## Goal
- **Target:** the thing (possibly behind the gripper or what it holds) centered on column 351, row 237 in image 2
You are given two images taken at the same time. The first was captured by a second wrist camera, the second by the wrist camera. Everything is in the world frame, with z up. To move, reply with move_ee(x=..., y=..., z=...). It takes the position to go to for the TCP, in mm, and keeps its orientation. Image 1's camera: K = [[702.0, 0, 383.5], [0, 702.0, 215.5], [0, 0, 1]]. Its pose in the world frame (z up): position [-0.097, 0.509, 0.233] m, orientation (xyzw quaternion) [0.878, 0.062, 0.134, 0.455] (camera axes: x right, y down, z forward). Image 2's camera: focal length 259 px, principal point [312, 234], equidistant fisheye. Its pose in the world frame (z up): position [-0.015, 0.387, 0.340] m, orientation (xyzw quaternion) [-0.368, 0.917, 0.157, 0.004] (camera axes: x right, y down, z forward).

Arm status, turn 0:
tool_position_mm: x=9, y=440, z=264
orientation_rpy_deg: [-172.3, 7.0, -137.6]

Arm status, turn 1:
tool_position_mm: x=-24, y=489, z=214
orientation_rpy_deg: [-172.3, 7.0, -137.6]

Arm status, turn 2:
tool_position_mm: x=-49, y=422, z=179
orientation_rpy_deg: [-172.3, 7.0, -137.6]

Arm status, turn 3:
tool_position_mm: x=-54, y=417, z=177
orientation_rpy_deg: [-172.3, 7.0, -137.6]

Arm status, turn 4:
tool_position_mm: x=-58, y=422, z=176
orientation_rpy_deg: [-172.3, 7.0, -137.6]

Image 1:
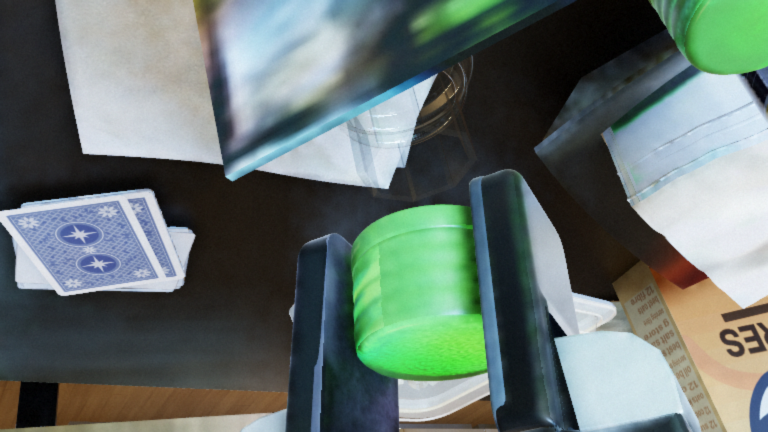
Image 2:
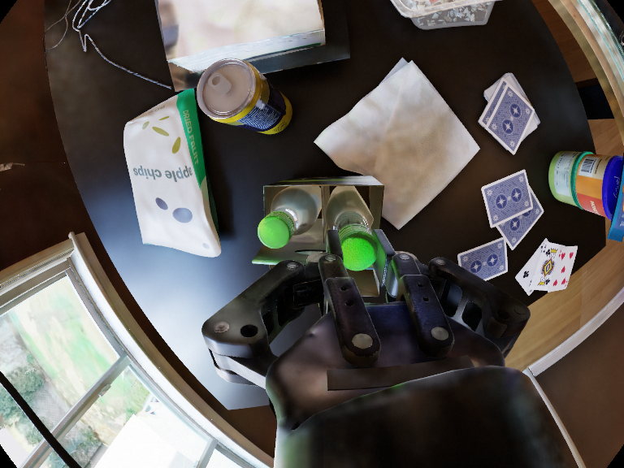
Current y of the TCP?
422 mm
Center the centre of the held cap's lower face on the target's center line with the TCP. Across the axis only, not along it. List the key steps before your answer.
Now at x=-58, y=422, z=176
Move by x=0, y=2, z=0
x: -58 + 0 = -58
y: 422 + 2 = 424
z: 176 + 0 = 176
=> move_ee(x=-58, y=424, z=176)
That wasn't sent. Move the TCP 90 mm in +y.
move_ee(x=-58, y=512, z=176)
